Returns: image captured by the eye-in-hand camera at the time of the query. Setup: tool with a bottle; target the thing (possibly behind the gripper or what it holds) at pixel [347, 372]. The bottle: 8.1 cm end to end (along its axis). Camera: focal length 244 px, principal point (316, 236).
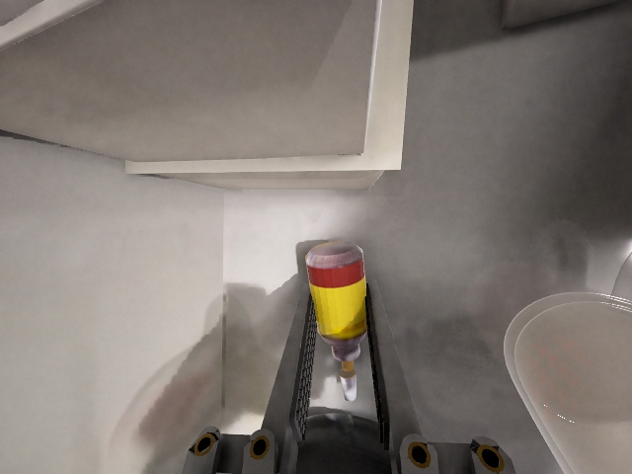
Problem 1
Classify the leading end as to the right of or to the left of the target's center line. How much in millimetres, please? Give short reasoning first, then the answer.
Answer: Leading end at (348, 367), target at (347, 372)
Gap along the axis ≈ 0.8 mm
Pushed straight in, it lands at (348, 368)
Its miss has a component of 1.0 px to the right
Scale that way ≈ 1.58 px/mm
Offset = 1.0 / 1.58 = 0.6 mm
=> Right, 0.6 mm

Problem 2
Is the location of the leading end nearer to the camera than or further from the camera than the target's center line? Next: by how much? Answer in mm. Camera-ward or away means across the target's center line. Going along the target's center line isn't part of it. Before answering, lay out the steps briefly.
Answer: Leading end at (348, 367), target at (347, 372)
Gap along the axis ≈ 0.8 mm
Pushed straight in, it lands at (348, 368)
Its miss has a component of 4.6 px further from the camera
Scale that way ≈ 1.05 px/mm
Offset = 4.6 / 1.05 = 4.4 mm
=> Further, 4.4 mm

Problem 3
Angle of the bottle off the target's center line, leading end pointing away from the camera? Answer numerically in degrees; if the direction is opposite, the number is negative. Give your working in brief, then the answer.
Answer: If it were straight, the bottle would be seen about 55° from end-on
It's seen about 48° from end-on
Its back end leans 55 - 48 = 7° nearer to the camera, so its leading end points further from the camera
=> 7

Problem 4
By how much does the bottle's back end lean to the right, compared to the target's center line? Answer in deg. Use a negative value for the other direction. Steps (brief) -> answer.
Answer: Leading end at (348, 367)
50 mm back along its center line: (339, 296)
If it were straight, that would be at (340, 292)
The difference has a component of 1.6 px to the left
At about 1.65 px/mm, that's 1.6 / 1.65 = 1.0 mm
Its back end leans asin(1.0 / 50) = 1° that way, so its leading end points to the right
=> -1
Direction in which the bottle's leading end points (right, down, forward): [0.14, 0.96, 0.23]
